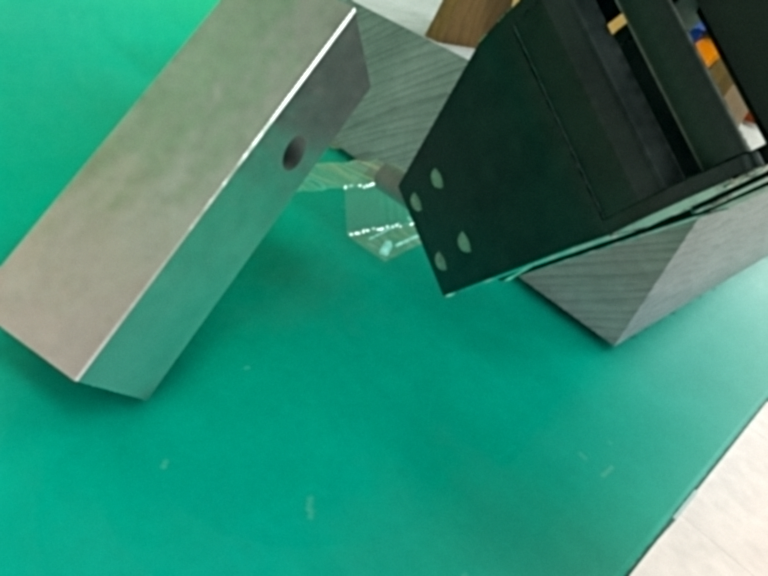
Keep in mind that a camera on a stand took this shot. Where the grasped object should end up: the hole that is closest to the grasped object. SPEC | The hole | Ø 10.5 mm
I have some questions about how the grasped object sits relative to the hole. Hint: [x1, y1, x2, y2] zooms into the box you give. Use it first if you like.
[240, 50, 440, 250]
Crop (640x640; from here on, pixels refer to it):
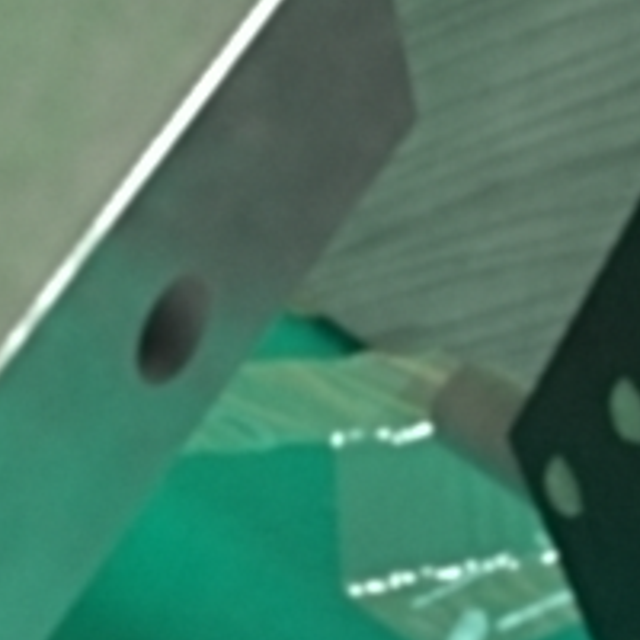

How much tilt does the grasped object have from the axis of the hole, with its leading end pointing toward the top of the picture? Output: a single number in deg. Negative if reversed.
+5

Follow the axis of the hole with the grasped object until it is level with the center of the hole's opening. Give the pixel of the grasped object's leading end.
[200, 270]

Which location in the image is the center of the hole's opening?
[174, 330]

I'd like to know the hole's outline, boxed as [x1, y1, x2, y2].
[135, 272, 211, 387]

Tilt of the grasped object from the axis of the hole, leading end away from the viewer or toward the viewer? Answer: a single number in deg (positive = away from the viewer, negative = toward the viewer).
+23

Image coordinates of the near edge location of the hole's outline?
[146, 316]

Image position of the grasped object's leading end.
[464, 405]

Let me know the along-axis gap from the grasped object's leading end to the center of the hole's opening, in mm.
26.8

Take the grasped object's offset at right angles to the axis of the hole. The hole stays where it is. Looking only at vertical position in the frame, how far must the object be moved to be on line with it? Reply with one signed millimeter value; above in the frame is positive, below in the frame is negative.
-5.5 mm

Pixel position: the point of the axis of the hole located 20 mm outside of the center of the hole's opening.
[366, 430]

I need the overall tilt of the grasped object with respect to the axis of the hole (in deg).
23
